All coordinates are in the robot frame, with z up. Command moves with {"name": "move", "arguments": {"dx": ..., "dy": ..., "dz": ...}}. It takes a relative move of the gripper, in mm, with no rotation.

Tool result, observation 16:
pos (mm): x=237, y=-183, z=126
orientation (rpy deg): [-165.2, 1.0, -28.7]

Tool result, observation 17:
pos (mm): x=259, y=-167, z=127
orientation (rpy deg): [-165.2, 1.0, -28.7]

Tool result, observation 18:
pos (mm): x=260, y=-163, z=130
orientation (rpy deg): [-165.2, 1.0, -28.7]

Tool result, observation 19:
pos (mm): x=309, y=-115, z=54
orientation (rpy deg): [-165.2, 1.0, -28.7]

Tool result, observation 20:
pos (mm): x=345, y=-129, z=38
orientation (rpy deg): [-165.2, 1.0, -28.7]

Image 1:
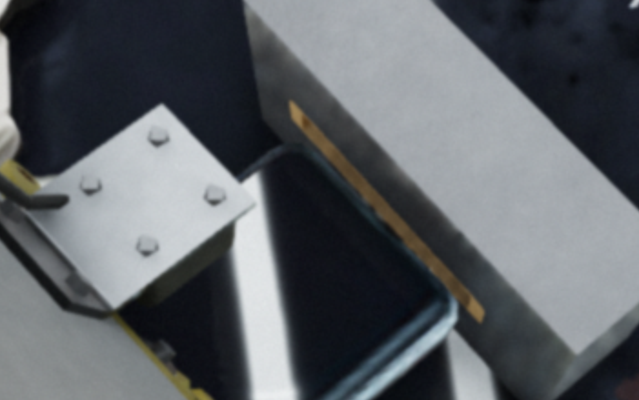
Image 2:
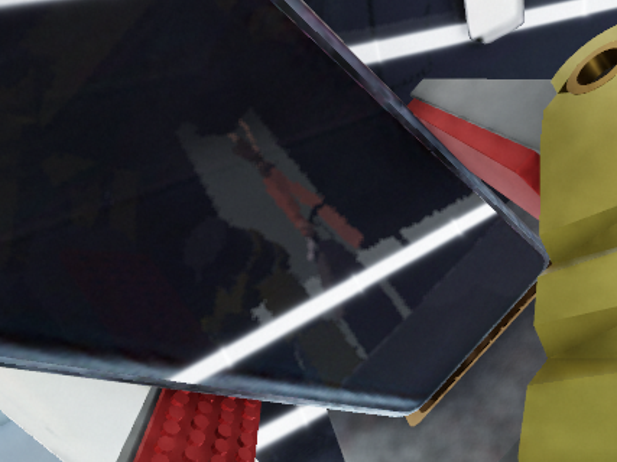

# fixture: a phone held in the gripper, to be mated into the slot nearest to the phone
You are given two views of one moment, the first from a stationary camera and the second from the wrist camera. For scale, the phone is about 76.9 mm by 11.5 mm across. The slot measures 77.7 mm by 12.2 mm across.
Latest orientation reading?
[-165.2, 1.0, -28.7]
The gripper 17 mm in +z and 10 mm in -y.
{"name": "move", "arguments": {"dx": 0, "dy": -10, "dz": 17}}
